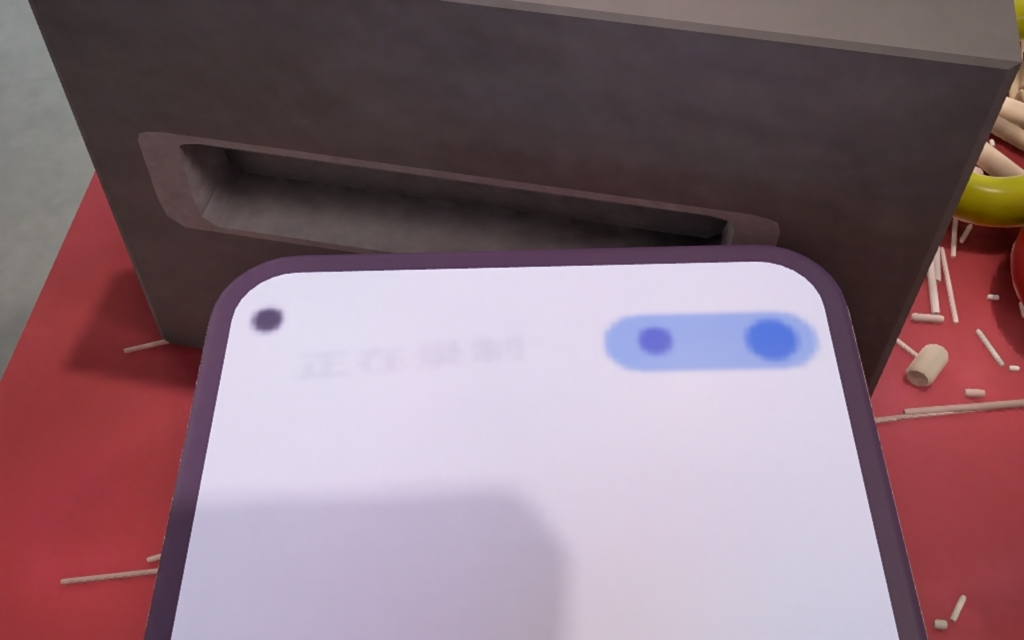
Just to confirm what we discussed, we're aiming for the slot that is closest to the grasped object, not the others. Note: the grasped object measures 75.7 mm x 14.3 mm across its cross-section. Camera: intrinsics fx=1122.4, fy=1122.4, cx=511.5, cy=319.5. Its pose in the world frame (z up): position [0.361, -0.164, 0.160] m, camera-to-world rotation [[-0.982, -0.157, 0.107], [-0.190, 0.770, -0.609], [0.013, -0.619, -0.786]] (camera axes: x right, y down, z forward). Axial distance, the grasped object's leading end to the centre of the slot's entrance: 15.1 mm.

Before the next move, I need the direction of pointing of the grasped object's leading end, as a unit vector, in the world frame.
[0.19, -0.98, 0.00]
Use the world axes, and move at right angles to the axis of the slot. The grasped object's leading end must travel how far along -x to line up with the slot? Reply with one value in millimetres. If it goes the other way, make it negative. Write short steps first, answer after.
Move right ≈ -11.9 mm, along [-0.98, 0.00, -0.18]
Move to the far side ≈ 10.3 mm, along [0.18, 0.00, -0.98]
x: -11.9 × -0.98 + 10.3 × 0.18 = 13.5 mm
=> -13.5
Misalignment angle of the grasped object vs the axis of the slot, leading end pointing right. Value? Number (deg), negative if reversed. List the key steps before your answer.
Leading end at [526, 280]
30 mm back along its center line: [529, 487]
If it were straight, that would be at [477, 482]
The difference has a component of 51.4 px right
At about 9.0 px/mm, that's 51.4 / 9.0 = 5.7 mm
Its rear end leans asin(5.7 / 30) = 11° that way, so its leading end points left
=> -11
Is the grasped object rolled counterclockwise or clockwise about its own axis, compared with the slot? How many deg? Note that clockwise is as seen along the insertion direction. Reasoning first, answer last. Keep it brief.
Across its leading end, its midline runs from [268, 286] to [786, 274]
Matched to the slot, that would run from [267, 280] to [785, 279]
So it's rolled about 2° counterclockwise
=> 2 deg counterclockwise
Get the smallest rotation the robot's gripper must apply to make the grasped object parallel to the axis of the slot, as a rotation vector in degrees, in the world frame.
[0, 0, -11]
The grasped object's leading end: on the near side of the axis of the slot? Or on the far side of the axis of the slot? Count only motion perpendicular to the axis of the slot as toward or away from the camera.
near side
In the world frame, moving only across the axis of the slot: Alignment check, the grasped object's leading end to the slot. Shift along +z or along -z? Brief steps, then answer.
Move right ≈ -11.9 mm, along [-0.98, 0.00, -0.18]
Move to the far side ≈ 10.3 mm, along [0.18, 0.00, -0.98]
z: -11.9 × -0.18 + 10.3 × -0.98 = -8.0 mm
=> -z
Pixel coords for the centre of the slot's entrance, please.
[450, 221]
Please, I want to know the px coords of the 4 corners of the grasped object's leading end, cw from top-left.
[258, 251], [795, 238], [778, 306], [278, 318]
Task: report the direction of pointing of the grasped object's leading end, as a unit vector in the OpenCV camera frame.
[0.00, -0.79, 0.62]
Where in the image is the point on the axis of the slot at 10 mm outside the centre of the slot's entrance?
[434, 274]
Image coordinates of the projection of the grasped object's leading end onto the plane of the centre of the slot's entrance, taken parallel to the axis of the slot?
[546, 196]
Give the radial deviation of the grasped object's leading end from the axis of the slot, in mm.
15.8
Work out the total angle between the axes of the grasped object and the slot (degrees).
11
